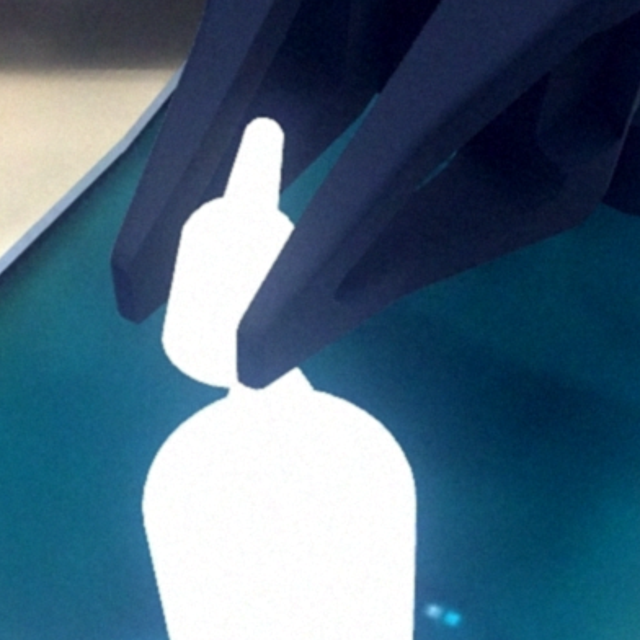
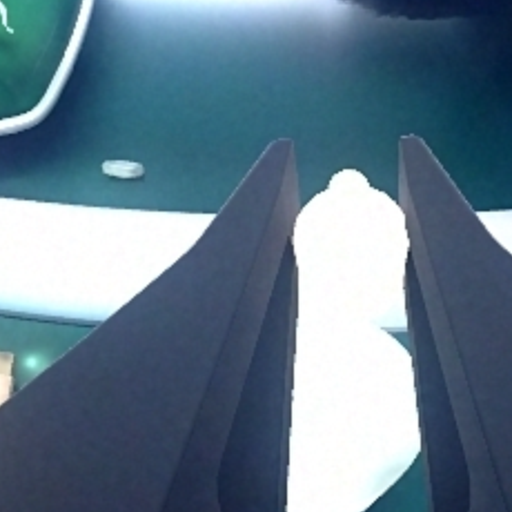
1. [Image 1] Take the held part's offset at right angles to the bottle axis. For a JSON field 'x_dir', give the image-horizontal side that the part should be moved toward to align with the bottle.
right
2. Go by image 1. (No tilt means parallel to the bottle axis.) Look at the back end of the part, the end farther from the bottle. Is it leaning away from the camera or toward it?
Away
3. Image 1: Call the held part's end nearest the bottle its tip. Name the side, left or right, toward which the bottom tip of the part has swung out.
left
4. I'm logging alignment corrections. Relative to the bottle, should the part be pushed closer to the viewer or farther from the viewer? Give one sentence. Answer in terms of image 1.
It should be pushed farther from the viewer.
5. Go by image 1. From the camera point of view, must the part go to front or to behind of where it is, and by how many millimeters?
To behind, 5.8 mm
